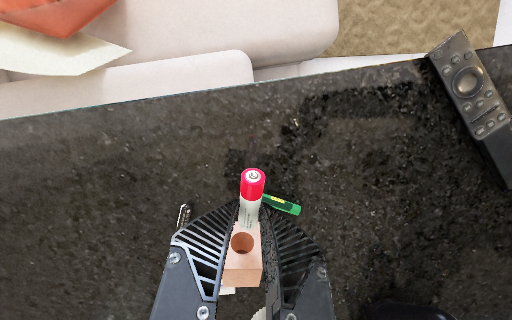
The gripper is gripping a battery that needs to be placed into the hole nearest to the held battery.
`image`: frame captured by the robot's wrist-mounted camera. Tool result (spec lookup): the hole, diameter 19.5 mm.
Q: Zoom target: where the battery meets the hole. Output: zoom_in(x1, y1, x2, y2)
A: zoom_in(200, 170, 320, 290)
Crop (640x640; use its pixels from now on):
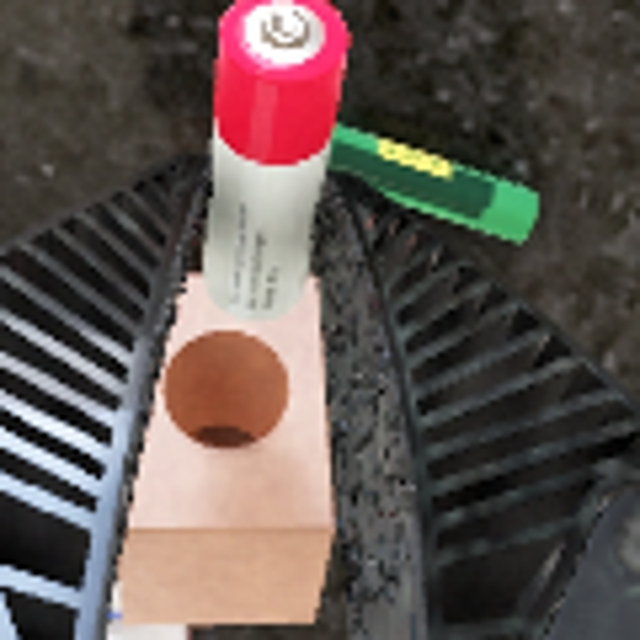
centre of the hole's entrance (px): (226, 387)
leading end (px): (254, 277)
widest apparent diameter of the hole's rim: 128 px
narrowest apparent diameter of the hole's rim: 118 px
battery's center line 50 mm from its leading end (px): (285, 26)
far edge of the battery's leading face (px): (258, 233)
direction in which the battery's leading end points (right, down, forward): [-0.09, 0.73, 0.68]
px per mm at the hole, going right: 6.5
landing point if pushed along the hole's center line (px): (244, 392)

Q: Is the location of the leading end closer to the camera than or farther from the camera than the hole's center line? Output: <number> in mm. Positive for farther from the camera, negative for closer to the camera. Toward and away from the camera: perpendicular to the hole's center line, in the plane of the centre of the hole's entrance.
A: -0.7

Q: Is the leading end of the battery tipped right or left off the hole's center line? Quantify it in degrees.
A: left, 1°

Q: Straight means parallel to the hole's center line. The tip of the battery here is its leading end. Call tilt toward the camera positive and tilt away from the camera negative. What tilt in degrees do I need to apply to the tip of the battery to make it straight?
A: +2°
